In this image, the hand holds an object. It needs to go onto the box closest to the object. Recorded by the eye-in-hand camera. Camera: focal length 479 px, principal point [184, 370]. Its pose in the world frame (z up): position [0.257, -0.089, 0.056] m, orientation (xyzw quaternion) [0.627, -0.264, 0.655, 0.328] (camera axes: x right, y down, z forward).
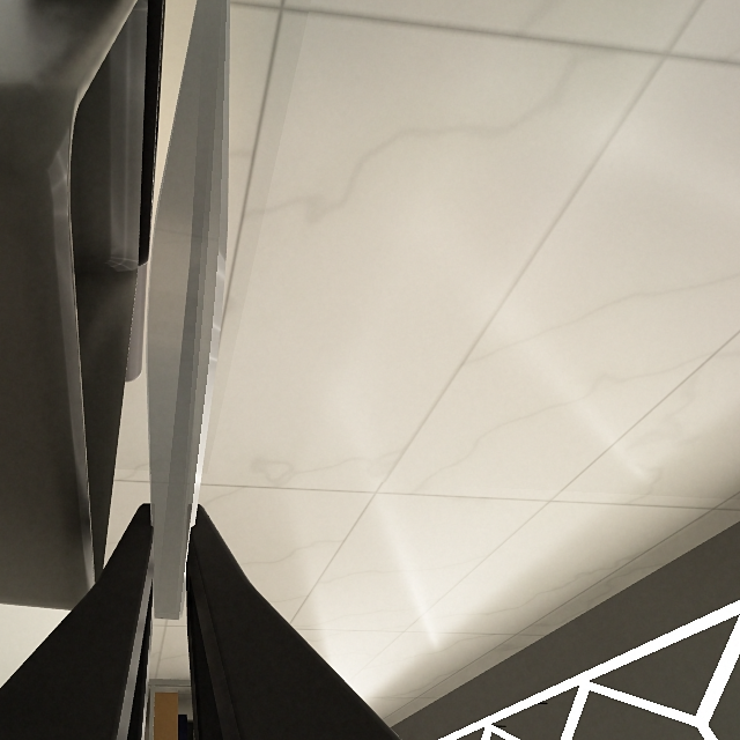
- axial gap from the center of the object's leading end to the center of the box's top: 20 mm
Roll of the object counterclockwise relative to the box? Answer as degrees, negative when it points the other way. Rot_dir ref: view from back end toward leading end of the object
7
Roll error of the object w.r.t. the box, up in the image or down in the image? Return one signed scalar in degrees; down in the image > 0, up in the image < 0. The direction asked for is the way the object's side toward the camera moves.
7
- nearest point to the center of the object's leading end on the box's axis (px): [183, 254]
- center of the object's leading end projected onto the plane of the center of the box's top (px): [126, 254]
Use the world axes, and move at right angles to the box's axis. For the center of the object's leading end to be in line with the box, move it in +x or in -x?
+x
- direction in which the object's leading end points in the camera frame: [-1.00, -0.07, 0.01]
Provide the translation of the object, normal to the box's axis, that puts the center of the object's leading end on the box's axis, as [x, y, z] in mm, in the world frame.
[2.2, 0.4, 0.0]
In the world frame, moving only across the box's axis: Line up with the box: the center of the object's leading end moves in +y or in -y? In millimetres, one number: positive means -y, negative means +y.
0
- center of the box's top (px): [126, 249]
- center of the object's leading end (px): [183, 258]
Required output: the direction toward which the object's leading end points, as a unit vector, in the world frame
[0.06, -0.06, -1.00]
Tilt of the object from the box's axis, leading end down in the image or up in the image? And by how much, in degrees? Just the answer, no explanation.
down, 1°
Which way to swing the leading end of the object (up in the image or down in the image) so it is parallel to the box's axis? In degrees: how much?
up, 1°
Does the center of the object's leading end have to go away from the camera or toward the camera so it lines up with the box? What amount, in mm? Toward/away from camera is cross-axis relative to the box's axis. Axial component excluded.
Hard to tell from this view: probably between 22 mm toward and 5 mm away. A closer look or another angle would help.
